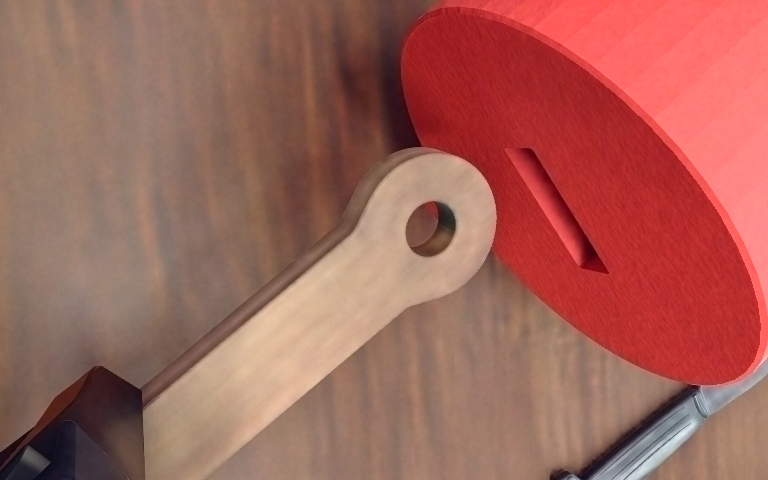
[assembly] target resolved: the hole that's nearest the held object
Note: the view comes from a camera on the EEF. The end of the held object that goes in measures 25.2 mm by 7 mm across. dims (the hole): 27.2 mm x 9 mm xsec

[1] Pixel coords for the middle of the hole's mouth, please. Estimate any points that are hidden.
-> [556, 211]

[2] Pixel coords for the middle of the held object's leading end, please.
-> [477, 177]

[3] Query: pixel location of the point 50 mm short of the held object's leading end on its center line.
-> [248, 369]

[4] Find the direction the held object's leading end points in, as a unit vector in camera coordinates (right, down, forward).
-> [0.76, -0.63, 0.18]

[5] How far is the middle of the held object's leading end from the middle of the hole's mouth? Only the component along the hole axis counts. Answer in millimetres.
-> 6.8 mm

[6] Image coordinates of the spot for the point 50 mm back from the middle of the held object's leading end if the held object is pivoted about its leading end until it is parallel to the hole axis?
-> [251, 372]

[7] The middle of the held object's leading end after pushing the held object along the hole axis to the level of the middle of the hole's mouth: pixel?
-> [505, 153]

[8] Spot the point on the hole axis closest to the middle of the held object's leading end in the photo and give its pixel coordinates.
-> [529, 236]

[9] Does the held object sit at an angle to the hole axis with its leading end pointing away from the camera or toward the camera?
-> toward

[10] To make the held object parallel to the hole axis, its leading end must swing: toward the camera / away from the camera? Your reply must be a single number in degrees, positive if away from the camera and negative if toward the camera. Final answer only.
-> 4

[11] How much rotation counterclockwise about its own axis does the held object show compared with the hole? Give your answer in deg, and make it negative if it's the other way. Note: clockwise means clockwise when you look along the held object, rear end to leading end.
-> -8

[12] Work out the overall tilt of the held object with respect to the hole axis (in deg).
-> 4°
